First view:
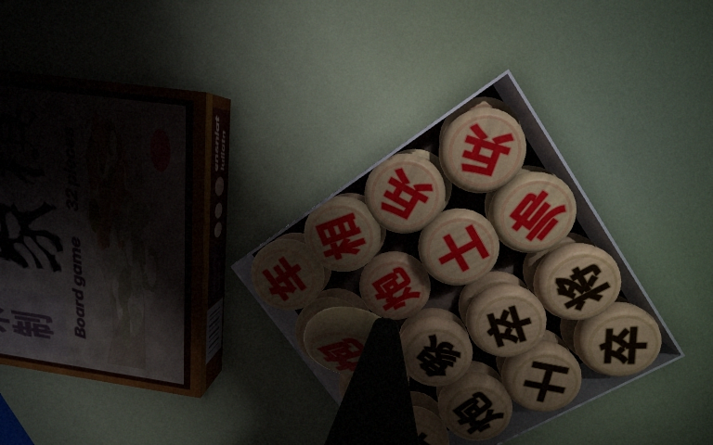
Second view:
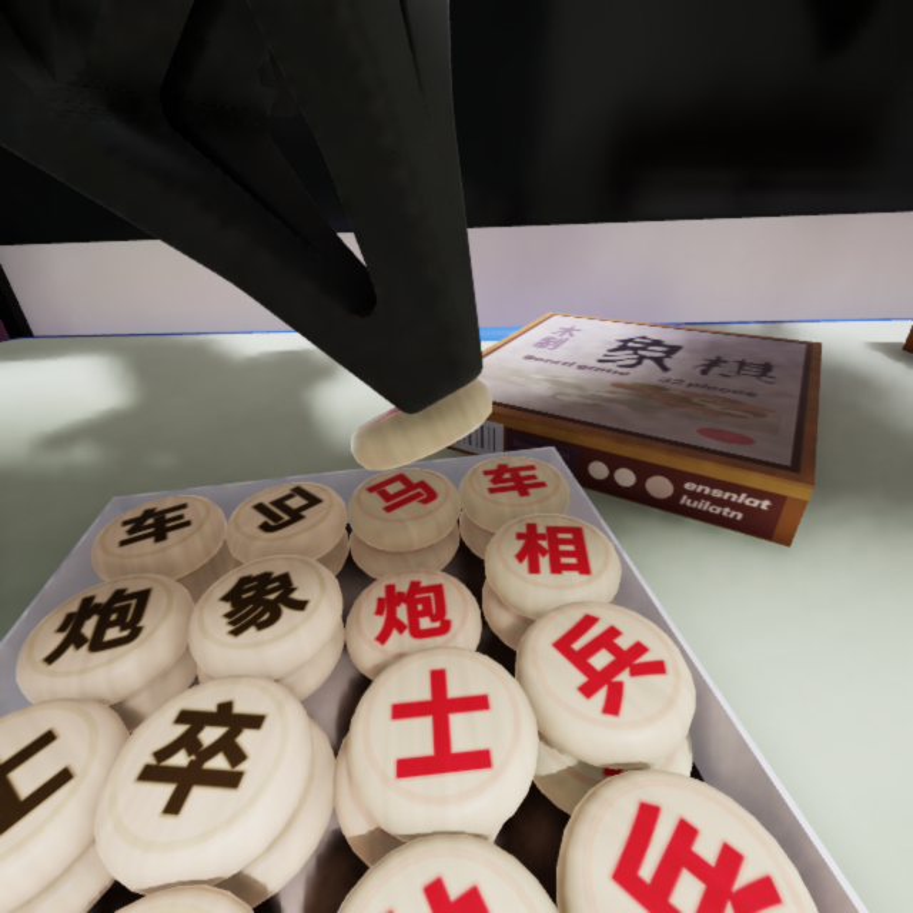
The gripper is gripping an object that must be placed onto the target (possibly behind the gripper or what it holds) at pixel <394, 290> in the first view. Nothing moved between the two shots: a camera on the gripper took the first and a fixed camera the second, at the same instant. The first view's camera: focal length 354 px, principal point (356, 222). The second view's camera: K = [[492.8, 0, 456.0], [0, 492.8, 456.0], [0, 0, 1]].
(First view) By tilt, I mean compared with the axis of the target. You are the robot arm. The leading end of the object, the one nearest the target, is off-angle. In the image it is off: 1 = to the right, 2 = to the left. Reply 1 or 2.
1

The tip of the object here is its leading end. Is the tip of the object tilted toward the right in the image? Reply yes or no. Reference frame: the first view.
yes

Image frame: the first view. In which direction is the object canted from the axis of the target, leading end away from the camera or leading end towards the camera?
towards

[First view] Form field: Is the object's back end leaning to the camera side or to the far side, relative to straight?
The back end leans 28° to the far side.

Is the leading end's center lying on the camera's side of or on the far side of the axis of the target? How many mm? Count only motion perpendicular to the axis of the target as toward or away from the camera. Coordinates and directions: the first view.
1 mm to the far side

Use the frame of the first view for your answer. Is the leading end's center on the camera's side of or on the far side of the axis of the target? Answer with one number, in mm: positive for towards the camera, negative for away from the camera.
-1

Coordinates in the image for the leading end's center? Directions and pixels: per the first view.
(353, 330)

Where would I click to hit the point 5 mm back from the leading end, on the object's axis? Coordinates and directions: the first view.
(350, 346)

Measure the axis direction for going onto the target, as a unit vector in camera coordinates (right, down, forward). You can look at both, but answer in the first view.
[0.10, -0.21, 0.97]

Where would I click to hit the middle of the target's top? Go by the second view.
(412, 609)

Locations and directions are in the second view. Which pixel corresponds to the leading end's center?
(431, 443)

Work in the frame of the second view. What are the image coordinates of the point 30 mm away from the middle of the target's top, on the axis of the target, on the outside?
(396, 480)

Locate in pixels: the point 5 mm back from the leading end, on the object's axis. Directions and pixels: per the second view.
(419, 418)

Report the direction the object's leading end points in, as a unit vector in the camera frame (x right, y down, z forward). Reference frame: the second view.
[0.41, 0.89, 0.20]

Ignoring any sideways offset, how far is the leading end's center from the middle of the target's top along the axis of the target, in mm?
31 mm

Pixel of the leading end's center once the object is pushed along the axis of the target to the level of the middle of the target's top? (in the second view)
(441, 569)

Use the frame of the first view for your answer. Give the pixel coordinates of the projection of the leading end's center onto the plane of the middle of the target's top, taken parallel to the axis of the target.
(361, 289)
